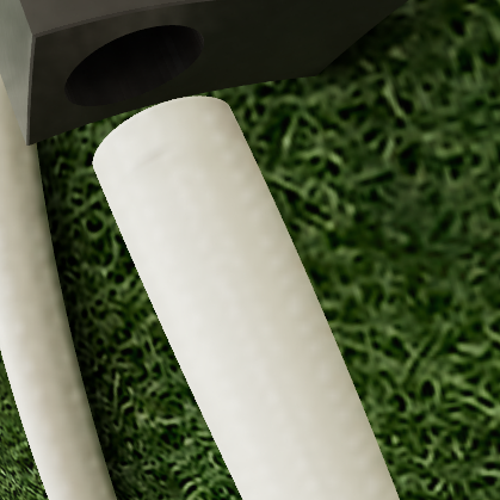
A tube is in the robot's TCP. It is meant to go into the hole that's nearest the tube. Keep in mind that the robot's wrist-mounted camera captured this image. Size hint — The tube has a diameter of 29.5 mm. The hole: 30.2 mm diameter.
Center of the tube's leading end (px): (162, 138)
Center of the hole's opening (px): (134, 67)
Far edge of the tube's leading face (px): (172, 163)
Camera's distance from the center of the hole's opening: 13.2 cm
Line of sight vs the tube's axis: 62 degrees
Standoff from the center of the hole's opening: 20 mm
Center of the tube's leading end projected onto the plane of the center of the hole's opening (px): (132, 67)
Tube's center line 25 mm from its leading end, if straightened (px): (204, 238)

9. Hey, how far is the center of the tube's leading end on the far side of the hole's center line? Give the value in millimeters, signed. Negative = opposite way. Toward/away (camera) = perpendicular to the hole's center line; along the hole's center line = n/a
-1

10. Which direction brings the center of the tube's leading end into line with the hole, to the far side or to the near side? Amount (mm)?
Far side, 1 mm

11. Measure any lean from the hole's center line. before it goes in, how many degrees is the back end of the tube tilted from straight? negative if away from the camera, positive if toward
+6°

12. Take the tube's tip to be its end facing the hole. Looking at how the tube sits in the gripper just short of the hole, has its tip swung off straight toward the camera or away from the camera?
Its tip has swung 6° away from the camera.
